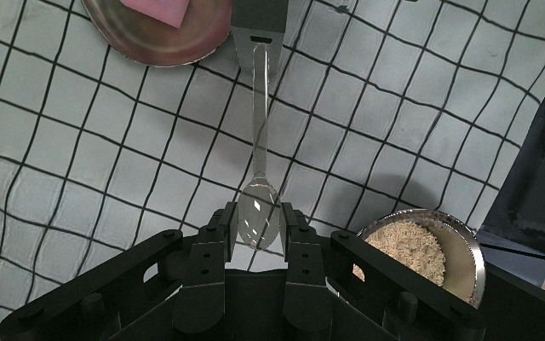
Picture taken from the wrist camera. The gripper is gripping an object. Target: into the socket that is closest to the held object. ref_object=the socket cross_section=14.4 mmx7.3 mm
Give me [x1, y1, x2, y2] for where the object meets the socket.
[200, 10, 300, 110]
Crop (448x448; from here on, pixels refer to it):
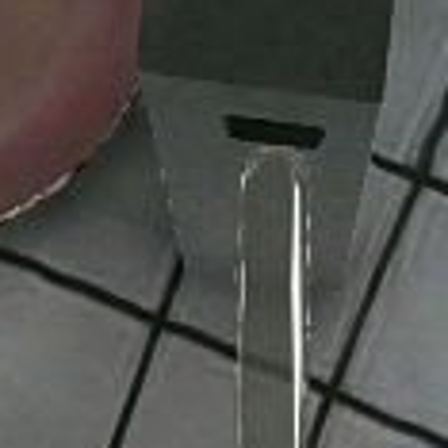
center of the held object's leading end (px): (275, 148)
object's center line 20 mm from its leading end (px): (273, 297)
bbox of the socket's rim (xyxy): [222, 114, 324, 149]
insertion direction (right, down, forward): [0.10, -0.99, -0.09]
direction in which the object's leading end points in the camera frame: [0.02, -0.99, -0.11]
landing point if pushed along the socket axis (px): (278, 123)
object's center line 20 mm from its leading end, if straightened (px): (261, 295)
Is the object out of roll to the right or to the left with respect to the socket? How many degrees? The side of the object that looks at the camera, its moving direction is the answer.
right, 1°
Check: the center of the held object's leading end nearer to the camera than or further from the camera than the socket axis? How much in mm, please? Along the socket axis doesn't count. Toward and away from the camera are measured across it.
nearer, 3.1 mm
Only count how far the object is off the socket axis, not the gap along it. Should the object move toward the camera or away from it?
away
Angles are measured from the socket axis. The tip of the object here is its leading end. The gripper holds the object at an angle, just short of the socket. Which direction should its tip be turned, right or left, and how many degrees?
Right, 5 degrees
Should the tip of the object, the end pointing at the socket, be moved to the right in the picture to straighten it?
Yes
